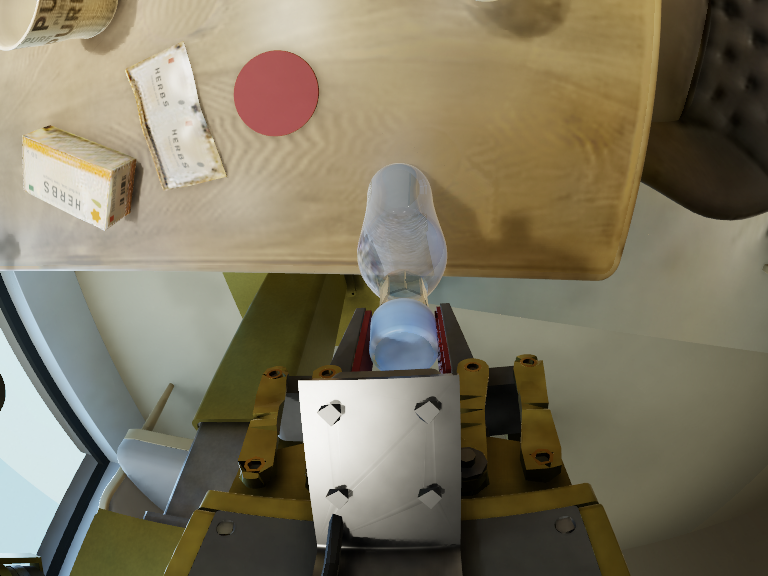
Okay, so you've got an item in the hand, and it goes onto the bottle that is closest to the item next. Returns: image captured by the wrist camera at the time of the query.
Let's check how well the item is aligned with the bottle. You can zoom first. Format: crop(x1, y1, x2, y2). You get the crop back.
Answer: crop(300, 220, 450, 370)
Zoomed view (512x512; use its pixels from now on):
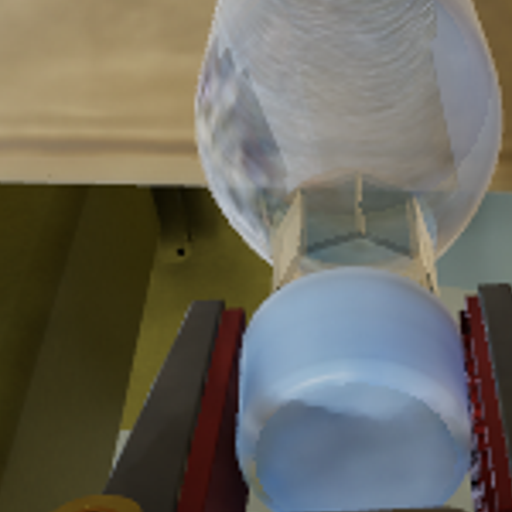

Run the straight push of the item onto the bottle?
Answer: No. Shift the item 0.7 mm to the right and 5.2 mm further from the camera. Then push it straight on.

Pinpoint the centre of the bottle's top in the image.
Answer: (356,301)

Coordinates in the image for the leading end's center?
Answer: (352,355)

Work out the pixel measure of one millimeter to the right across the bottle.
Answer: 6.3

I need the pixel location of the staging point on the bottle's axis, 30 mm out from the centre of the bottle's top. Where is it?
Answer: (358,423)

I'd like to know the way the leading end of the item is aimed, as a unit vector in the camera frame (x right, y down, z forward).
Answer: [0.02, -0.54, 0.84]

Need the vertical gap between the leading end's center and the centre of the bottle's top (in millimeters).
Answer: 20.8

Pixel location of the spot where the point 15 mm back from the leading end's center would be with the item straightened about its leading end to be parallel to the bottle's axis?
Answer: (353,422)

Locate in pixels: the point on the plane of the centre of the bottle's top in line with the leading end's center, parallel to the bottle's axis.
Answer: (351,274)

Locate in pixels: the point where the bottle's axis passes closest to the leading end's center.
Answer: (357,383)
